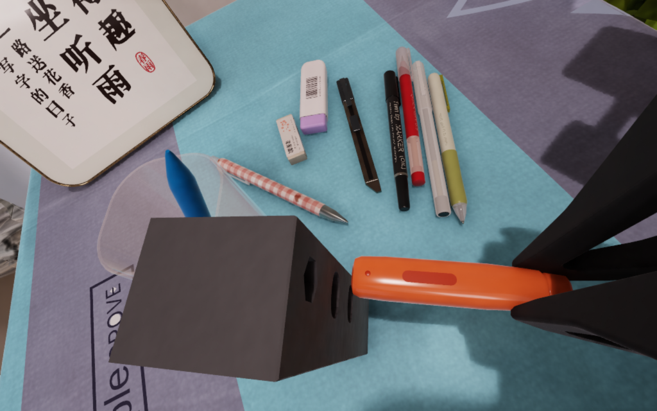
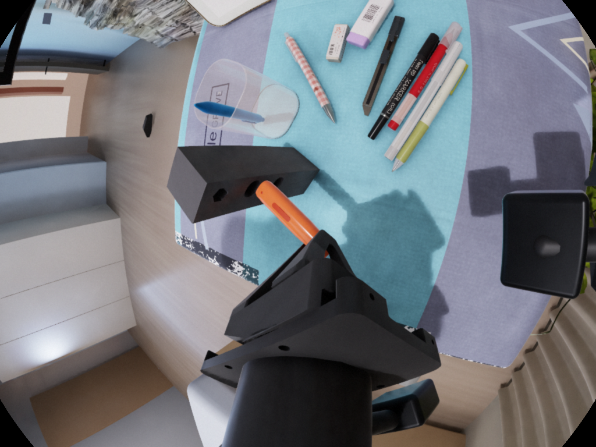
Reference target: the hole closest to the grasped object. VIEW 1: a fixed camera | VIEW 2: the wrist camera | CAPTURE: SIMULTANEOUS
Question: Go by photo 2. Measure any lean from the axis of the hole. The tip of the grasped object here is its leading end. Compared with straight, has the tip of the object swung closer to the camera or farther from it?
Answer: closer
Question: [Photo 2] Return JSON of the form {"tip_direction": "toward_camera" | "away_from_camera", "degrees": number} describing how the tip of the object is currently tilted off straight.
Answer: {"tip_direction": "toward_camera", "degrees": 4}
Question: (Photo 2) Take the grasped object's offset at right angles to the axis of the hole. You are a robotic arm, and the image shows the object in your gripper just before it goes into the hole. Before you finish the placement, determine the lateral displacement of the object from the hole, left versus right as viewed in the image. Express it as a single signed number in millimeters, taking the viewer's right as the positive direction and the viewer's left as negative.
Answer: +6.3 mm
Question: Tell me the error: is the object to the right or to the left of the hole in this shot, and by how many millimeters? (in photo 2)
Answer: To the right, 6.3 millimeters
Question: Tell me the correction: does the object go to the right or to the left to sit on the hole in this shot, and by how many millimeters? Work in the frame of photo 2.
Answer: To the left, 6.3 millimeters
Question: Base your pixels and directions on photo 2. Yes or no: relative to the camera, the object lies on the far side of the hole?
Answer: No
